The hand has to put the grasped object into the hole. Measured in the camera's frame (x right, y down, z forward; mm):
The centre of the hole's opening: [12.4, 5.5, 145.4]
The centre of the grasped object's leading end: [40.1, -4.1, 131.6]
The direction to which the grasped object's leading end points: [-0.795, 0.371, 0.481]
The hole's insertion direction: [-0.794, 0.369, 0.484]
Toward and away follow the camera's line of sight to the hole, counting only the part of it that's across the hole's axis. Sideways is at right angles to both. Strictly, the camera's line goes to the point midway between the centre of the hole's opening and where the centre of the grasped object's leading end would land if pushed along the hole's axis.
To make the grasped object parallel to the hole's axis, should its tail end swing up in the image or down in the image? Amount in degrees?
0°
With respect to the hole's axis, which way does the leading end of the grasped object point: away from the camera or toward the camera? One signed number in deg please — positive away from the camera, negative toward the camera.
0
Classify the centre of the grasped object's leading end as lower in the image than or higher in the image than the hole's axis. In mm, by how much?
Lower, 3 mm
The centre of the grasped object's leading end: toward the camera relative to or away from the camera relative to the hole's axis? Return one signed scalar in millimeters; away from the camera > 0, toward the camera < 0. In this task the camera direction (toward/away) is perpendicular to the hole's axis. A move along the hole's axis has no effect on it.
2
